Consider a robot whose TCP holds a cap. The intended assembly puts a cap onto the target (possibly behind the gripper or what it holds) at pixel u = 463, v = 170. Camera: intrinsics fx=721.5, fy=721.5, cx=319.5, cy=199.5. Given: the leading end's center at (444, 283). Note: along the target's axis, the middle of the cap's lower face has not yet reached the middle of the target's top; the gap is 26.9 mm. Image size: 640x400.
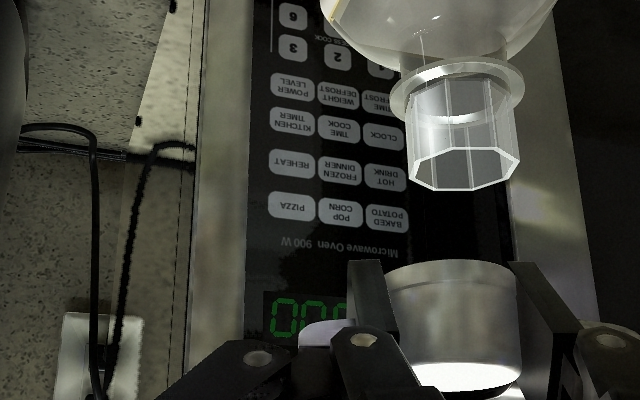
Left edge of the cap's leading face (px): (375, 288)
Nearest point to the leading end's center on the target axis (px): (472, 280)
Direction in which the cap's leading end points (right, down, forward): [0.00, -0.90, 0.44]
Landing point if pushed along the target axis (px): (436, 175)
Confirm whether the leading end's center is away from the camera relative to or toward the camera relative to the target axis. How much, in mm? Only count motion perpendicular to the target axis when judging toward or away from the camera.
Away, 1.7 mm
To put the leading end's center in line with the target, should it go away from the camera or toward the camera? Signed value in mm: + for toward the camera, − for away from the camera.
1.7
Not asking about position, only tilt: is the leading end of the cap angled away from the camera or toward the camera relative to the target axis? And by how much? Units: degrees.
Away, 4°
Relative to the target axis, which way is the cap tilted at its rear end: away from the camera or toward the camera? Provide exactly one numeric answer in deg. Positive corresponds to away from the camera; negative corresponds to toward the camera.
-4
